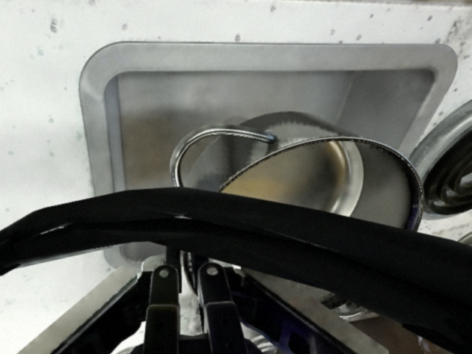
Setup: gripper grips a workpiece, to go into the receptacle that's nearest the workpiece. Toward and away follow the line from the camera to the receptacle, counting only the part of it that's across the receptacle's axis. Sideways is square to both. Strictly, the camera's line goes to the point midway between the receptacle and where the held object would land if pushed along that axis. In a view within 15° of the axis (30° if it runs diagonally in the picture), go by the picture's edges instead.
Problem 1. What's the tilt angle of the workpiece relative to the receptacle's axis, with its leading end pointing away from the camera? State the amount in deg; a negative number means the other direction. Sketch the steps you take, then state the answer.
Leading end at x=265, y=191
10 mm back along its center line: x=270, y=199
If it were straight, that would be at x=271, y=200
The difference has a component of 1.4 px closer to the camera
At about 1.02 px/mm, that's 1.4 / 1.02 = 1.4 mm
Its back end leans asin(1.4 / 10) = 8° that way, so its leading end points farther from the camera
=> 8
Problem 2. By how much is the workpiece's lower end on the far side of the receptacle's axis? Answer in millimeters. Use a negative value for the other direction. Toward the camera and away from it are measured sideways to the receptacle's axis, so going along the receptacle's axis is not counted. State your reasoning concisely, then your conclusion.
Leading end at x=265, y=191, receptacle at x=263, y=178
Gap along the axis ≈ 24.5 mm
Pushed straight in, it lands at x=252, y=172
Its miss has a component of 11.0 px closer to the camera
Scale that way ≈ 0.97 px/mm
Offset = 11.0 / 0.97 = 11.3 mm
=> -11.3
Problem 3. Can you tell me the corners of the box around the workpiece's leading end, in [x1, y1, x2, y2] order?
[190, 118, 339, 248]
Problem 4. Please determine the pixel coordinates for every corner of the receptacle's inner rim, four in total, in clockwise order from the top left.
x=100, y=72, x=443, y=68, x=351, y=235, x=122, y=265
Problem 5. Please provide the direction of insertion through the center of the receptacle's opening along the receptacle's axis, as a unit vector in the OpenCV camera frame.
[-0.21, -0.64, 0.74]
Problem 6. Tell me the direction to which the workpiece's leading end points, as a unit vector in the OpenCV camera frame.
[-0.12, -0.56, 0.82]
